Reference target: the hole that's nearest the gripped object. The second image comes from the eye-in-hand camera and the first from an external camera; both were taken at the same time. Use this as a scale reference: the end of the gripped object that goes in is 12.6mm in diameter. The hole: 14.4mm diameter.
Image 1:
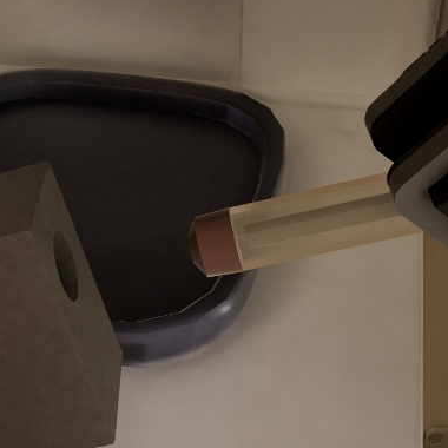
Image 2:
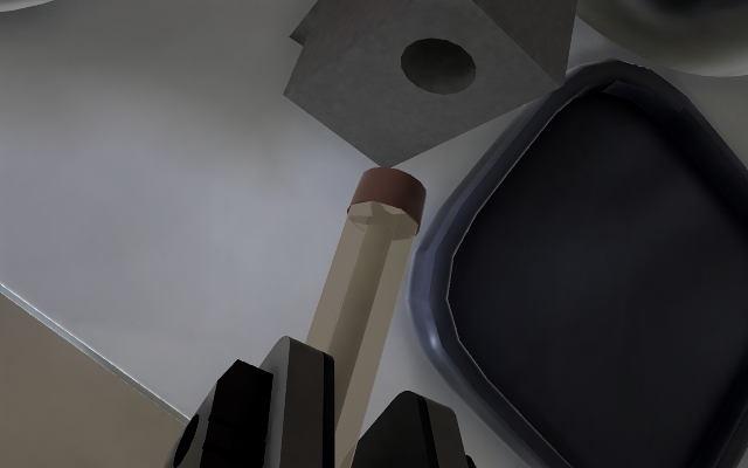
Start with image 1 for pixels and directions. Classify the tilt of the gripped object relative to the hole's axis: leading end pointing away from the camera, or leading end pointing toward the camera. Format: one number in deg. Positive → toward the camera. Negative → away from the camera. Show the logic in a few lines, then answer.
If it were straight, the gripped object would be seen about 83° from end-on
It's seen about 84° from end-on
Its back end leans 84 - 83 = 1° away from the camera, so its leading end points toward the camera
Answer: +1
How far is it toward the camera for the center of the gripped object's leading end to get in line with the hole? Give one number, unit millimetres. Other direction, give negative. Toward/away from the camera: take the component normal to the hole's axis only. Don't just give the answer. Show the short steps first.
Image 1: leading end at (191, 249), hole at (66, 266)
Image 2: leading end at (396, 178), hole at (438, 67)
Let g be the gap along the axis, d the offset away from image 1's camera, and s the offset downward in image 1
s ≈ 2.8 mm
In image 1 it looks 24.6 mm out along the axis: 0.97 g + 0.25 d = 24.6
In image 2 it looks -1.8 mm across the axis (right is positive): 0.47 d - 0.88 s = -1.8
Solving: g = 25.0 mm, d = 1.4 mm
Answer: +1.4
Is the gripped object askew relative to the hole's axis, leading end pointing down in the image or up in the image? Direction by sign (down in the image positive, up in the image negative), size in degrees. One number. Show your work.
Leading end at (191, 249)
30 mm back along its center line: (344, 215)
If it were straight, that would be at (343, 211)
The difference has a component of 4.1 px down in the image
At about 5.26 px/mm, that's 4.1 / 5.26 = 0.8 mm
Its back end leans asin(0.8 / 30) = 2° that way, so its leading end points up in the image
Answer: -2
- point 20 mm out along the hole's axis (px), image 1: (162, 241)
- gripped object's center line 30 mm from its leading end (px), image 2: (348, 334)
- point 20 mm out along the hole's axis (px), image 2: (414, 149)
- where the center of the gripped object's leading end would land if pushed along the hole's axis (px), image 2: (426, 74)
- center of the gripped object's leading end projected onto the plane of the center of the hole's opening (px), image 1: (71, 279)
